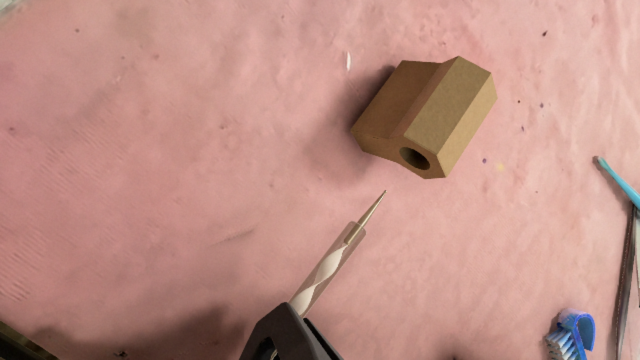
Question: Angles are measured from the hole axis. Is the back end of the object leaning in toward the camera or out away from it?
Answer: away
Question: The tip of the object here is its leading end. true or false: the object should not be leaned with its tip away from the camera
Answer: false
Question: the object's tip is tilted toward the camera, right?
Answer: yes
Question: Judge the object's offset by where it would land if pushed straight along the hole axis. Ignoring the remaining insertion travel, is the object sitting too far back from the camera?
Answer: Yes.
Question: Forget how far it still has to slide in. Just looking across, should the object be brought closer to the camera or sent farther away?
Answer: closer
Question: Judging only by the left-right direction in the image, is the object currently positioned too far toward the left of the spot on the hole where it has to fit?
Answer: Yes
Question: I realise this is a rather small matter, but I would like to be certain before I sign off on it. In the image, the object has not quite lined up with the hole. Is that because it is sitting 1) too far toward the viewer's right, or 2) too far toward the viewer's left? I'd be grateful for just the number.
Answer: 2
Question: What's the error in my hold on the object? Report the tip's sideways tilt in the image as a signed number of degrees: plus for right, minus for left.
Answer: 3°
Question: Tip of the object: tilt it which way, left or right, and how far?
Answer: 3° to the left
